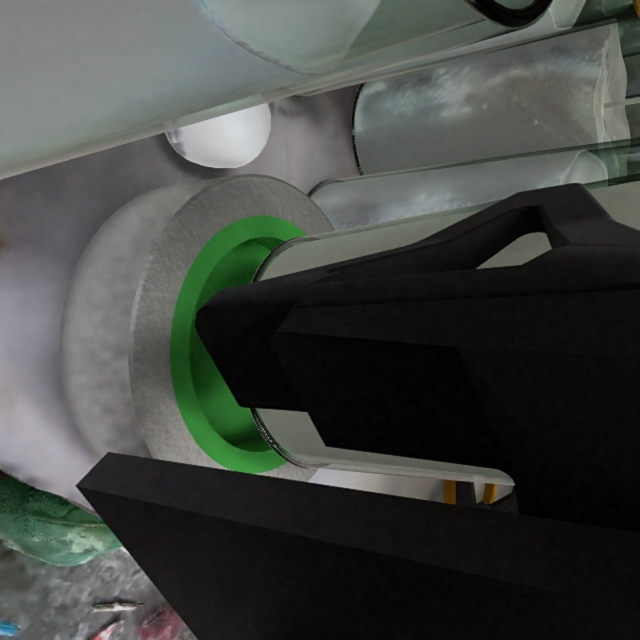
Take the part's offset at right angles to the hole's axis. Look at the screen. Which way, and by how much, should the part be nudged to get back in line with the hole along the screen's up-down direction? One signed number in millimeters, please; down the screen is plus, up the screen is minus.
-1.2 mm
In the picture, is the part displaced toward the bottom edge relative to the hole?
Yes
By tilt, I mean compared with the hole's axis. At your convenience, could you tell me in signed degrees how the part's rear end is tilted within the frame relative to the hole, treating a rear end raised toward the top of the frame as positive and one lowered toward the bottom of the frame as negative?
+6°
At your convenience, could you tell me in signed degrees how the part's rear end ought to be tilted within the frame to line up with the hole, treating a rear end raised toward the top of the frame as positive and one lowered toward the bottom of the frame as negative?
-6°
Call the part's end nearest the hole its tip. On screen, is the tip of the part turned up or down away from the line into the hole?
down
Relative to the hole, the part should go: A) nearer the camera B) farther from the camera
B
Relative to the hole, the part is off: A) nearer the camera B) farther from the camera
A
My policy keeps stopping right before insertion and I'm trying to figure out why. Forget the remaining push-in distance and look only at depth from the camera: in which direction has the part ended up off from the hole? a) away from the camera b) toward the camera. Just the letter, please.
b
